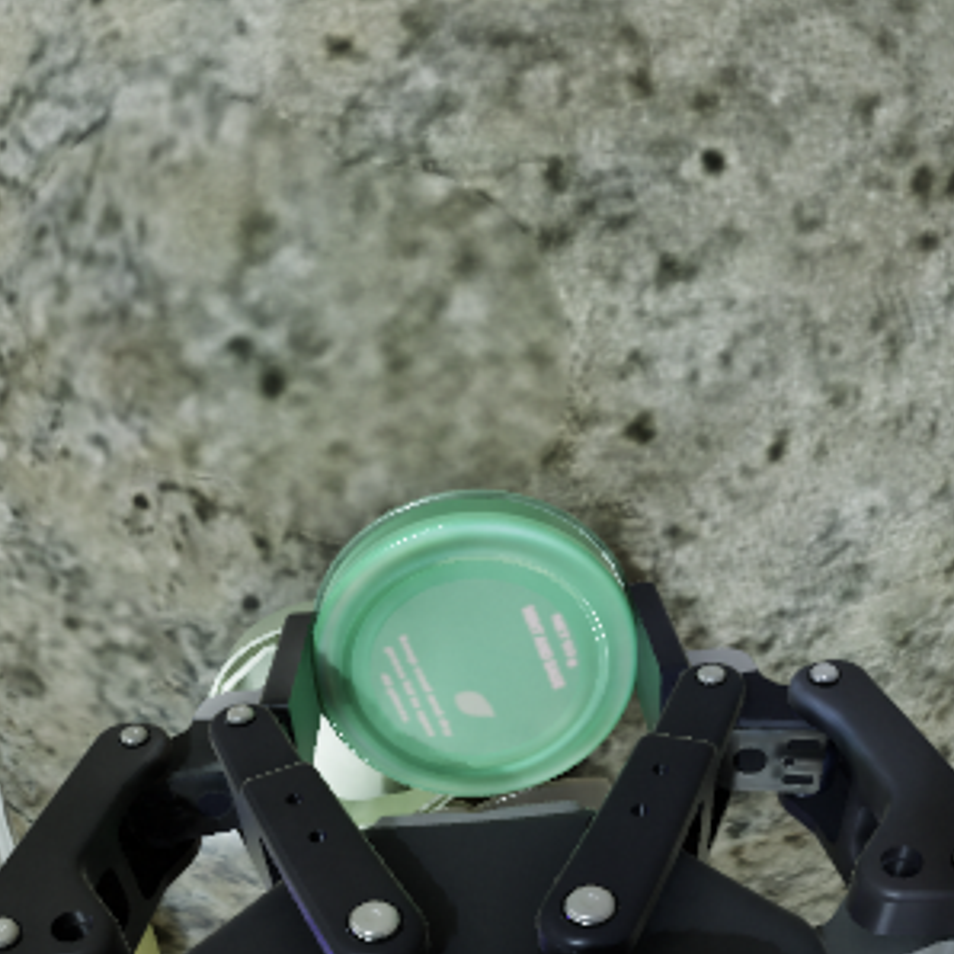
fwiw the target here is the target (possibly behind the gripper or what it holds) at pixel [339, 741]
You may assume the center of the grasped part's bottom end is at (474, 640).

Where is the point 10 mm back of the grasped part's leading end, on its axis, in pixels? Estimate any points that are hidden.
(475, 663)

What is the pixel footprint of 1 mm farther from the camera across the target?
3.1

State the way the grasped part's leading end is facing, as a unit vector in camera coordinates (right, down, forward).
[0.07, -0.18, 0.98]

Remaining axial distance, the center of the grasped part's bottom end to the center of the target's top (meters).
0.0031 m

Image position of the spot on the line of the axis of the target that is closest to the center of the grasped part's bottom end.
(338, 748)

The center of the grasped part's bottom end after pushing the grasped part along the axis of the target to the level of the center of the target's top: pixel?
(474, 633)

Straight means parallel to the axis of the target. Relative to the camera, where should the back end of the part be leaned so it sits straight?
Away from the camera

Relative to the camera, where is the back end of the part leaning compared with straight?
Toward the camera

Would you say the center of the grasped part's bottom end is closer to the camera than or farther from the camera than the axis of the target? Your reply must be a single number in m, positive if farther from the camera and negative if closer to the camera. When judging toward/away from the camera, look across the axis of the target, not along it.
-0.0355

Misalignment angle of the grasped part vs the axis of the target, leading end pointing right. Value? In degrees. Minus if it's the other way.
-1

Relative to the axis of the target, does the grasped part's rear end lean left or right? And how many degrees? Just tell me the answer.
right, 1°

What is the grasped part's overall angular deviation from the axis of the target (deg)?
2°
